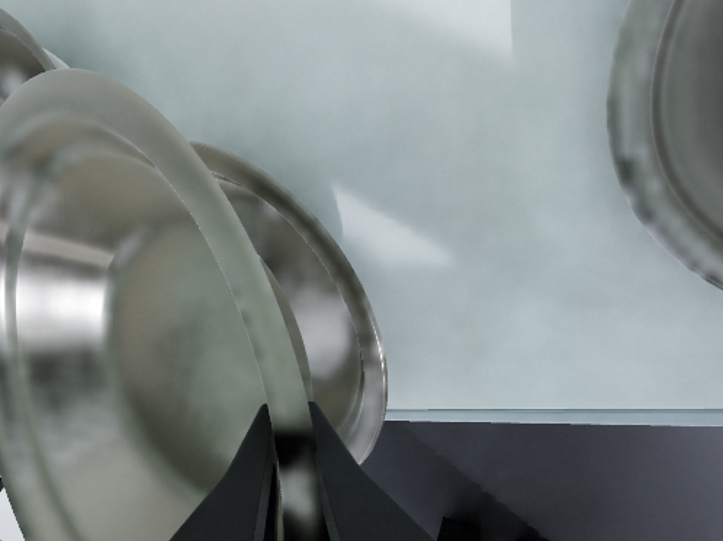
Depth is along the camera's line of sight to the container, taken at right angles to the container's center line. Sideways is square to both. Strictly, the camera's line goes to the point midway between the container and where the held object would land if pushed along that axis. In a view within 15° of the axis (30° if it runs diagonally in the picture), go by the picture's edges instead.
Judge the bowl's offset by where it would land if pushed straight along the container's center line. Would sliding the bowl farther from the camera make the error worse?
No

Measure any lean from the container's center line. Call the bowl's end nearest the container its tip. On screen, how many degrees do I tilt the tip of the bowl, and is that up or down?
16°, up

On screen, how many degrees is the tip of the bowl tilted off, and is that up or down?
16°, down

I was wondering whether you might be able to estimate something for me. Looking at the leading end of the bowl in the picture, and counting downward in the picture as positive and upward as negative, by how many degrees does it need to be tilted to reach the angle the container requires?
-16°
